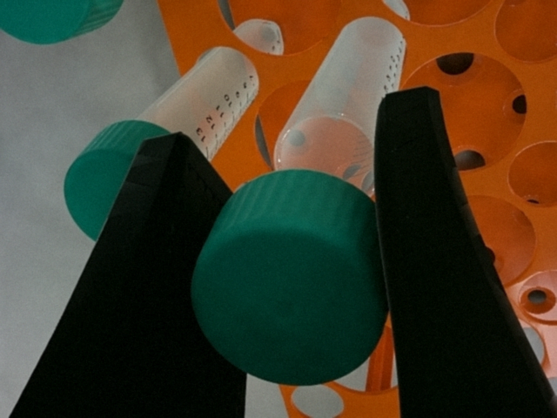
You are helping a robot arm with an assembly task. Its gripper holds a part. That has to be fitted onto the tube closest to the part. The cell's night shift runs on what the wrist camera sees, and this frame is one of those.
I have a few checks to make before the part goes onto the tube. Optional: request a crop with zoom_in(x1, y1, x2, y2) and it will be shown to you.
zoom_in(180, 80, 510, 410)
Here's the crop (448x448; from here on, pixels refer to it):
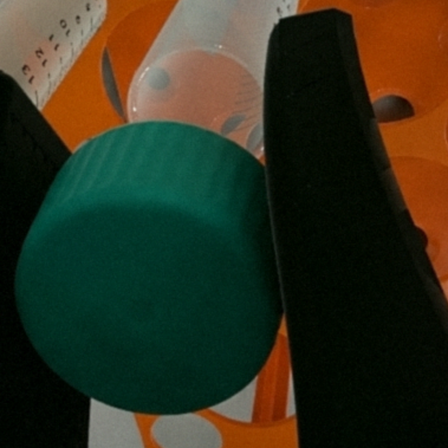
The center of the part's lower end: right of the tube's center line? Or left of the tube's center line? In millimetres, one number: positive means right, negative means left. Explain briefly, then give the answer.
Leading end at (168, 236), tube at (200, 112)
Gap along the axis ≈ 24.2 mm
Pushed straight on, it lands at (208, 115)
Its miss has a component of 8.6 px right
Scale that way ≈ 9.24 px/mm
Offset = 8.6 / 9.24 = 0.9 mm
Answer: 0.9
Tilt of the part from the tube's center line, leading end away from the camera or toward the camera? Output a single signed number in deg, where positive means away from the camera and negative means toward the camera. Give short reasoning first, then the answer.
Leading end at (168, 236)
10 mm back along its center line: (144, 302)
If it were straight, that would be at (143, 310)
The difference has a component of 6.8 px toward the camera
At about 10.45 px/mm, that's 6.8 / 10.45 = 0.7 mm
Its back end leans asin(0.7 / 10) = 4° that way, so its leading end points away from the camera
Answer: 4
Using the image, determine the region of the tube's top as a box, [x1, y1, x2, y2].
[126, 42, 275, 178]
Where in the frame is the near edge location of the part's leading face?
(206, 126)
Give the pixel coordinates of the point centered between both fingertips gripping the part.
(160, 97)
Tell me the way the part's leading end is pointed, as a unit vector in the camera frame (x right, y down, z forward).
[0.21, -0.43, 0.88]
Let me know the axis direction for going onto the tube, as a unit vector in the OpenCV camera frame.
[0.22, -0.48, 0.85]
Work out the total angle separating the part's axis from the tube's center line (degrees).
4°
